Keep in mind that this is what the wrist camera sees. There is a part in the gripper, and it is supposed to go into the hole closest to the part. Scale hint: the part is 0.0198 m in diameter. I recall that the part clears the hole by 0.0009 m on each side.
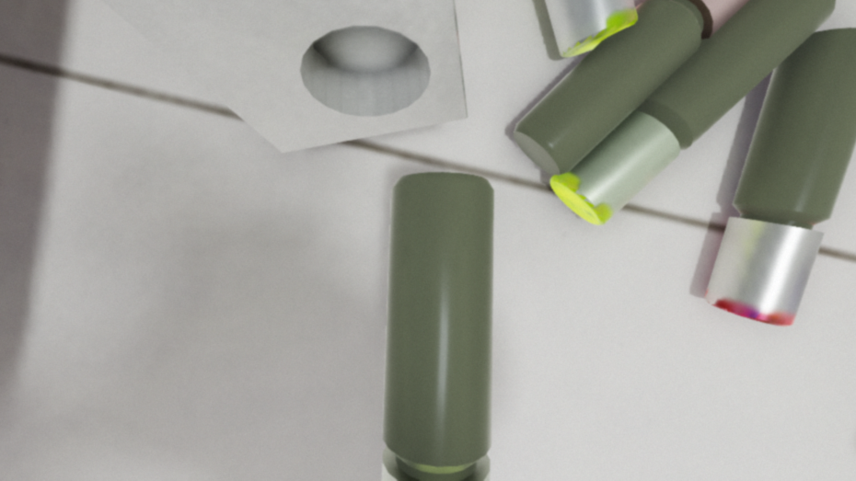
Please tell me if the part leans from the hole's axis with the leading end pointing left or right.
right

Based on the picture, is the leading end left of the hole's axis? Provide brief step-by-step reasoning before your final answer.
Leading end at (442, 181), hole at (367, 78)
Gap along the axis ≈ 13.9 mm
Pushed straight in, it lands at (435, 120)
Its miss has a component of 63.9 px right
Scale that way ≈ 5.29 px/mm
Offset = 63.9 / 5.29 = 12.1 mm
Final answer: no

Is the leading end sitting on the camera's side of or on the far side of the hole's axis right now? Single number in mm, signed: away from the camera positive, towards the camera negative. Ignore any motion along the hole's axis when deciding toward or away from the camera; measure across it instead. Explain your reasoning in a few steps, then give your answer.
Leading end at (442, 181), hole at (367, 78)
Gap along the axis ≈ 13.9 mm
Pushed straight in, it lands at (435, 120)
Its miss has a component of 47.1 px away from the camera
Scale that way ≈ 3.33 px/mm
Offset = 47.1 / 3.33 = 14.1 mm
Final answer: +14.1

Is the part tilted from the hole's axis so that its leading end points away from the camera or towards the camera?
towards

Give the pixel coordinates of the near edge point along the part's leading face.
(444, 170)

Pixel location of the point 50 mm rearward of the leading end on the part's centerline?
(436, 451)

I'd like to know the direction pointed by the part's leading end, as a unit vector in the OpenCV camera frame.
[0.03, -1.00, 0.09]

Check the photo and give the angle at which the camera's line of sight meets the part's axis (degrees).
79 degrees

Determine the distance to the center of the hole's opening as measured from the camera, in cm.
6.5 cm

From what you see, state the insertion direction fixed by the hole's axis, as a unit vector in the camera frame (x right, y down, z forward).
[-0.08, -0.94, 0.32]

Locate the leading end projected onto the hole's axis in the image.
(370, 150)

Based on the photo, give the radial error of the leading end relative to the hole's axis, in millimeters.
18.6 mm
